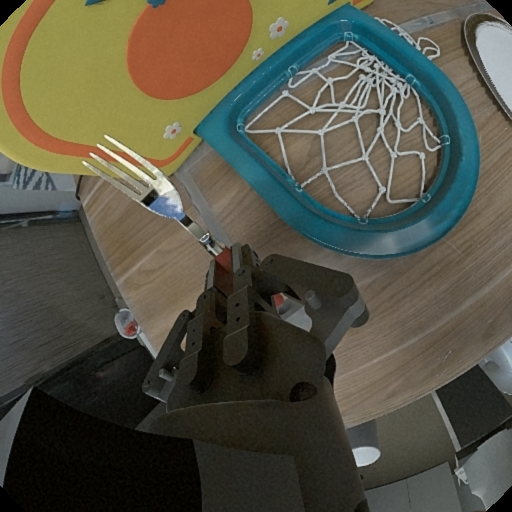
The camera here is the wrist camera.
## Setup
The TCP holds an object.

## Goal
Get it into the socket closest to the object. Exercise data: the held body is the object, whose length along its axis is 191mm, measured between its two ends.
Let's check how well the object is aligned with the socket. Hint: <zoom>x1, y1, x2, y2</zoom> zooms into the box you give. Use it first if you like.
<zoom>240, 270, 340, 370</zoom>
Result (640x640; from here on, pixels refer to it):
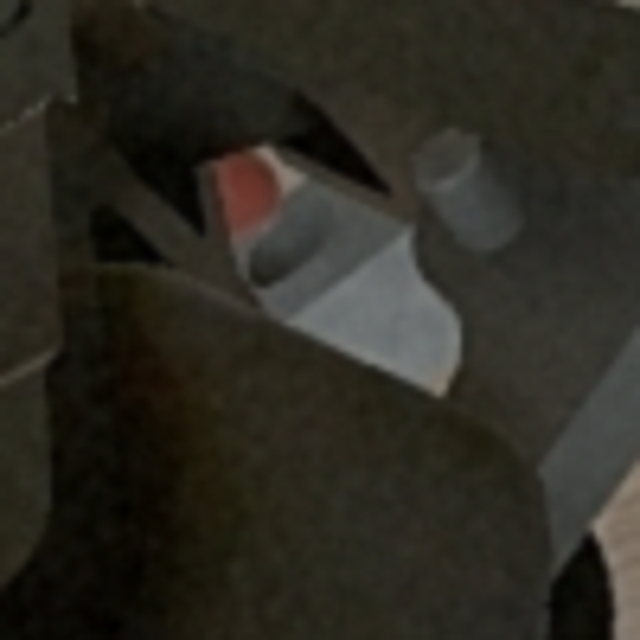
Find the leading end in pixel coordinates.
(245, 219)
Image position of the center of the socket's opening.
(290, 243)
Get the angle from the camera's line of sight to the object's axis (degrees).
40
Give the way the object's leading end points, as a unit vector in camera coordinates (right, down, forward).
[0.55, 0.56, 0.62]
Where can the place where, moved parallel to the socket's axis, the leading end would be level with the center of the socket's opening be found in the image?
(321, 274)
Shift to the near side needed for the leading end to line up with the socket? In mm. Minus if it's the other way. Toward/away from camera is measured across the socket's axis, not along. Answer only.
-10.1
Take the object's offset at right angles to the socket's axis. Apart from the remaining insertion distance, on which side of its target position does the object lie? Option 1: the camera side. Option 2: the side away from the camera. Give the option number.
1
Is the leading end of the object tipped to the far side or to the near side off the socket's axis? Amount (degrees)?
10 deg to the far side
